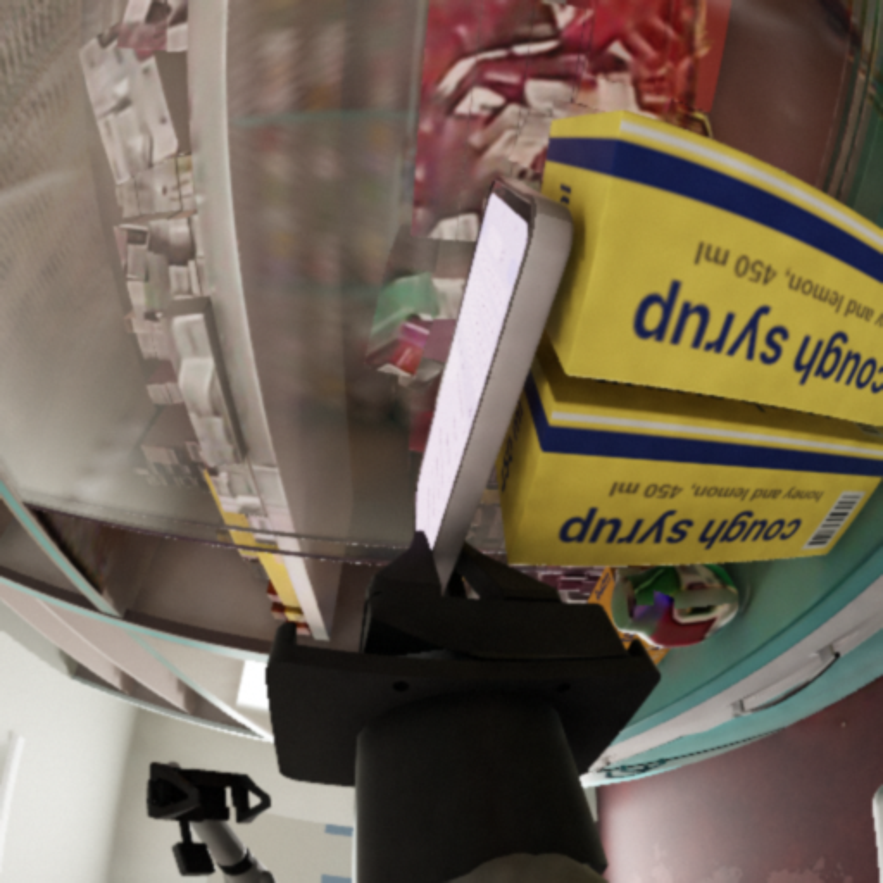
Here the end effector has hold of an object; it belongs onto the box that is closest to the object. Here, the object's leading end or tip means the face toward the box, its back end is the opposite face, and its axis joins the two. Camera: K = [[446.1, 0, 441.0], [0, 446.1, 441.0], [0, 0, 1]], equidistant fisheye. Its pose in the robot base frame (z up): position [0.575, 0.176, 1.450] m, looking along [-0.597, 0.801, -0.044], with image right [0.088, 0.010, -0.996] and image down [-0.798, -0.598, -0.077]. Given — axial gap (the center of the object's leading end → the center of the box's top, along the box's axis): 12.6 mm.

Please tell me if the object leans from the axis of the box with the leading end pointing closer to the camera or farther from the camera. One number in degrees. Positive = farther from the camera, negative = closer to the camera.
+6
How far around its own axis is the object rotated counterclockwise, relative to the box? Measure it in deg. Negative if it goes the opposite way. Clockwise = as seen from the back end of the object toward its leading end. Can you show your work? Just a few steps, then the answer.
Across its leading end, its midline runs from (435, 547) to (545, 194)
Matched to the box, that would run from (435, 551) to (543, 193)
So it's rolled about 2° clockwise
Answer: -2
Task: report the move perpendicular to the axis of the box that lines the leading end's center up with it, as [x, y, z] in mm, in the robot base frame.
[0.1, -9.9, 0.0]
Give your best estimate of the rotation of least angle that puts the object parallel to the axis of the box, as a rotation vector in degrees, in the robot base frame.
[-3, -7, 0]
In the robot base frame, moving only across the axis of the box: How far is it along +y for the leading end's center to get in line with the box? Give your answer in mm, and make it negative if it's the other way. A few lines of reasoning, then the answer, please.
Move down in the image ≈ 5.4 mm, along [-0.83, -0.55, 0.00]
Move farther from the camera ≈ -8.3 mm, along [-0.55, 0.83, 0.00]
y: 5.4 × -0.55 + -8.3 × 0.83 = -9.9 mm
Answer: -9.9
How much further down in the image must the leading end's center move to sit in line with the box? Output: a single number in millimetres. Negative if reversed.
+5.4
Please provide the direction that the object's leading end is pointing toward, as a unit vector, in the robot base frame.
[-0.12, 0.05, -0.99]
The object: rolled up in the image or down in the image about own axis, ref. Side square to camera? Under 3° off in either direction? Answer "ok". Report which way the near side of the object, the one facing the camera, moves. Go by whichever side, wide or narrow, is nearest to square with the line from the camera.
Down
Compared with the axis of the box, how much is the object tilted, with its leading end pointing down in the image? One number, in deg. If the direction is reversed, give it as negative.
+4
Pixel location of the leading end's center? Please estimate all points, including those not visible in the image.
(478, 412)
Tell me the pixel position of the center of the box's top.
(514, 430)
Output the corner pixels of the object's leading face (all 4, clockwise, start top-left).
(520, 181), (586, 216), (437, 614), (434, 492)
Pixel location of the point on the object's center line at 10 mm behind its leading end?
(452, 408)
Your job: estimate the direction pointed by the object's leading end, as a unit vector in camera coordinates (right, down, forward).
[0.98, 0.14, 0.15]
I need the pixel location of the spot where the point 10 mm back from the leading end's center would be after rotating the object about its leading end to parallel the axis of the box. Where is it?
(452, 410)
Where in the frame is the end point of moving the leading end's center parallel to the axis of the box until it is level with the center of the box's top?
(511, 415)
